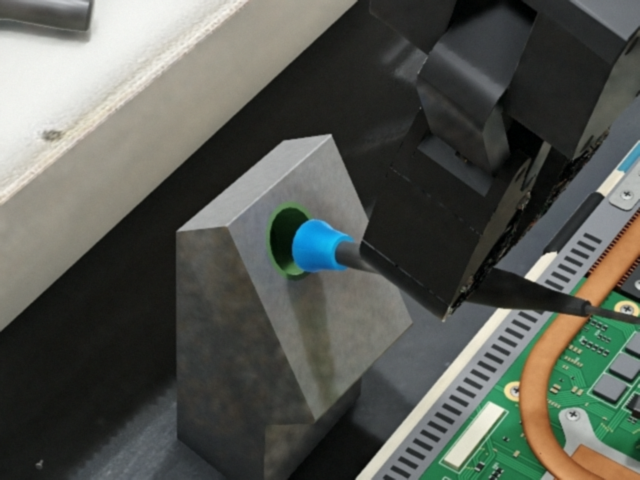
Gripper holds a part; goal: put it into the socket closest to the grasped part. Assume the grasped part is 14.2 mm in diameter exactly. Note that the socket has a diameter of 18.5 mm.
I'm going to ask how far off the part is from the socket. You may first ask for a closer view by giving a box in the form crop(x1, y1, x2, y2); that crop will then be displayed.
crop(220, 160, 390, 330)
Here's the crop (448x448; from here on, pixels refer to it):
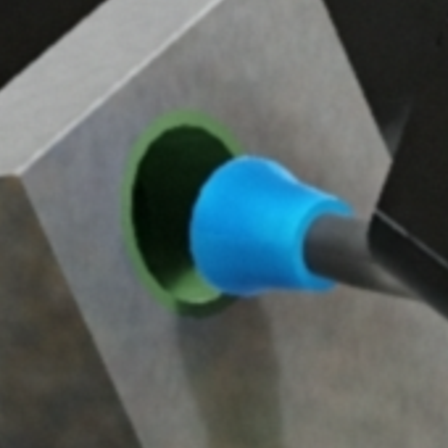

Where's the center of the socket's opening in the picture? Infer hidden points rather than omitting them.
[191, 213]

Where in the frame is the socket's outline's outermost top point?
[182, 124]

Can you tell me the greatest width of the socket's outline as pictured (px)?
178

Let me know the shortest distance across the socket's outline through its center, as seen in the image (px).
118

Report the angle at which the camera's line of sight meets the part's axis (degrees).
46

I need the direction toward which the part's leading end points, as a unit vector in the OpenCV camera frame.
[-0.70, -0.16, 0.69]

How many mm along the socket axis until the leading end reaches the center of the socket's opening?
4.9 mm

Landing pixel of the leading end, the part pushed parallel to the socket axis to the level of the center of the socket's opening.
[198, 227]

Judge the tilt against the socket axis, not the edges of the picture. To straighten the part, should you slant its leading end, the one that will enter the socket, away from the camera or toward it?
toward

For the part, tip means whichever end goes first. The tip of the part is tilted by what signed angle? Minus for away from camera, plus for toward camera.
-4°

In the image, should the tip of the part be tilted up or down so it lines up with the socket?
down
